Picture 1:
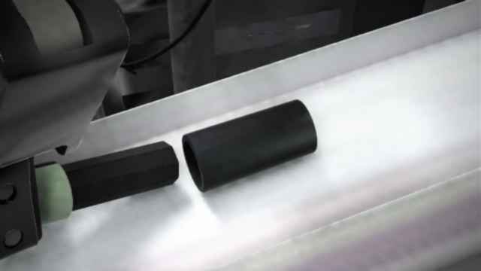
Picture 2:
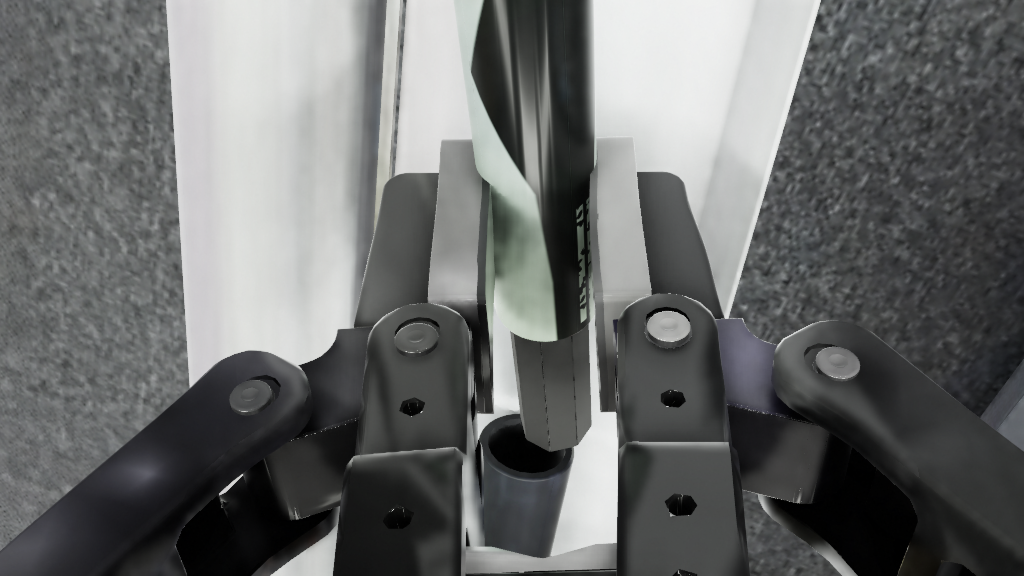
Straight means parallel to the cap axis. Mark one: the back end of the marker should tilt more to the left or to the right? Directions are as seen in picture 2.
right

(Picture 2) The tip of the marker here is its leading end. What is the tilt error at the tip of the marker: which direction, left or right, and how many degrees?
Right, 9°

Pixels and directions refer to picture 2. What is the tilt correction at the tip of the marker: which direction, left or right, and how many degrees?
Left, 9°

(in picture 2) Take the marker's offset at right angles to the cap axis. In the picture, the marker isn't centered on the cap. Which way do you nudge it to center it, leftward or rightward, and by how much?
Leftward, 4.6 mm

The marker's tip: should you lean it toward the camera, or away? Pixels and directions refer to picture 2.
toward

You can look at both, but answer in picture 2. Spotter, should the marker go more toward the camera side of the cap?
Yes

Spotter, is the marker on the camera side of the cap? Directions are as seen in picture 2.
No
